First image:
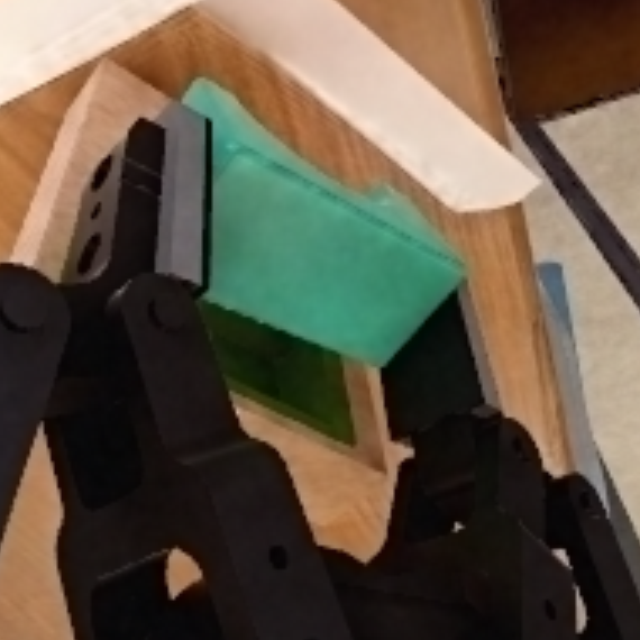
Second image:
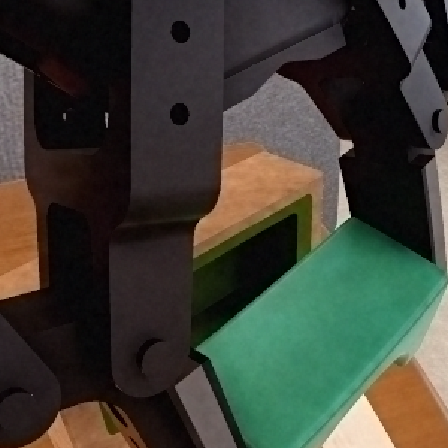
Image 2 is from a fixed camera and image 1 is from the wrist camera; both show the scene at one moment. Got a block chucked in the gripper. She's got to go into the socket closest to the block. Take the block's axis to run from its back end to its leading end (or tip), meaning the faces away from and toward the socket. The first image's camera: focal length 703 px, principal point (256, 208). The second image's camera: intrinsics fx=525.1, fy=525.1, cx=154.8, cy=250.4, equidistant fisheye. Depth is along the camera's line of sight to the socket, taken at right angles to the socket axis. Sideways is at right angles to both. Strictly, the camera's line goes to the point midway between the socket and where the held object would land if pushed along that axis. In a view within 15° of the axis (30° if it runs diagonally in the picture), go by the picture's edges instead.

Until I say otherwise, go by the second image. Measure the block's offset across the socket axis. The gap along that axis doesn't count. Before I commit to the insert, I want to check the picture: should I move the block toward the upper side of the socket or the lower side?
Move it toward the lower side in the picture.
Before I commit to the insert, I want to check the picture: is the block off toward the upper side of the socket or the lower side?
It's off toward the upper side in the picture.
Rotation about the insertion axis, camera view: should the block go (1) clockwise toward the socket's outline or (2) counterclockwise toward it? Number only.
1
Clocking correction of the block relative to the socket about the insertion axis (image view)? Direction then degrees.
CW 8.6 deg
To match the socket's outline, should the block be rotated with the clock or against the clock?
with
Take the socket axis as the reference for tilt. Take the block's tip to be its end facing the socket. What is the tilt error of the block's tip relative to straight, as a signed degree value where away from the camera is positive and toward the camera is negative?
-8.8°
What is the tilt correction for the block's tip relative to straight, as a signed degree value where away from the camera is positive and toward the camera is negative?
+8.8°
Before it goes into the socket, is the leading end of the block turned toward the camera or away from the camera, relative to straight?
toward
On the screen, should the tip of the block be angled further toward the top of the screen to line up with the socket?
No
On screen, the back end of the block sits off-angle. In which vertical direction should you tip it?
Up
